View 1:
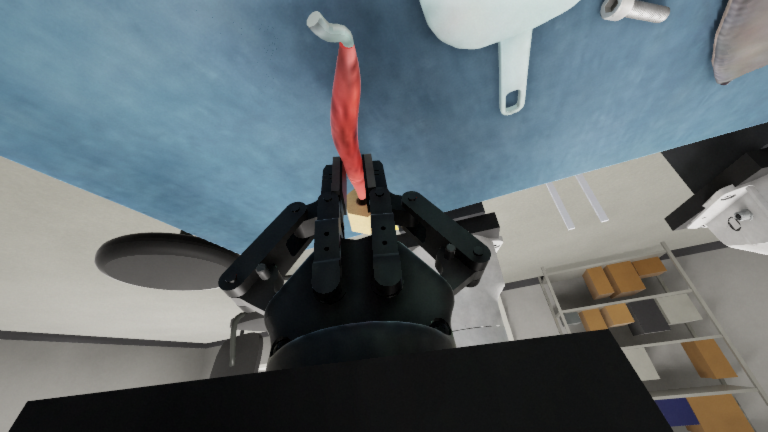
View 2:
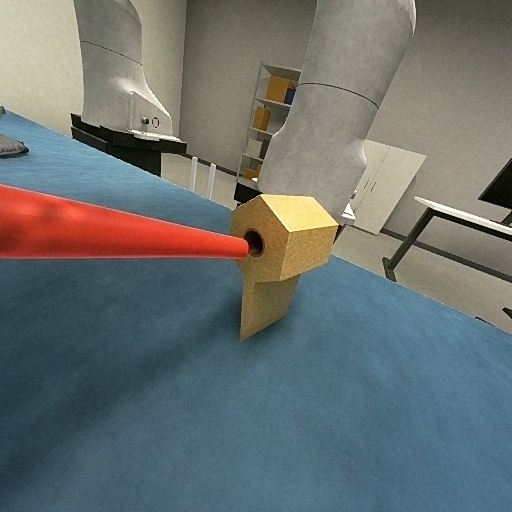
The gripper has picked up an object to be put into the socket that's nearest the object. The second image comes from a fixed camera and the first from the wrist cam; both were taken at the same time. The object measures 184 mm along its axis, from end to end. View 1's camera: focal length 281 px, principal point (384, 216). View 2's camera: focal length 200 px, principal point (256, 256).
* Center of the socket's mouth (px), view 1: (362, 200)
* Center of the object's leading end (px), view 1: (362, 195)
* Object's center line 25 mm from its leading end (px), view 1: (360, 186)
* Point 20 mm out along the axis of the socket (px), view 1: (361, 189)
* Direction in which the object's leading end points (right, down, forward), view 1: [-0.02, 0.25, 0.97]
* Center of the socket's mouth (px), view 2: (253, 242)
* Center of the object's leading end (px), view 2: (241, 248)
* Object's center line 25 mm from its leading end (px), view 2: (185, 241)
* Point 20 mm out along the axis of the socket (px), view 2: (211, 250)
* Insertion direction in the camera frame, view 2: [0.72, -0.17, 0.67]
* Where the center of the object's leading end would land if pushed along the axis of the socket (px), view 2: (252, 246)
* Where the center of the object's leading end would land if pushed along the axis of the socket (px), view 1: (362, 199)

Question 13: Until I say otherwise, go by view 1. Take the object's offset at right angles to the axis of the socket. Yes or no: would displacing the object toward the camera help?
Yes

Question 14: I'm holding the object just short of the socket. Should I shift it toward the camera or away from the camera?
I should shift it toward the camera.

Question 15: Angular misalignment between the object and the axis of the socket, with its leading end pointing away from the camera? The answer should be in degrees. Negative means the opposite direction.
+16

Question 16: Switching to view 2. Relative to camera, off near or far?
Far

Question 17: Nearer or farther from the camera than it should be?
farther

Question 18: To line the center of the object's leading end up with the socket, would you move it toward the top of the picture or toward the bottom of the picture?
Up
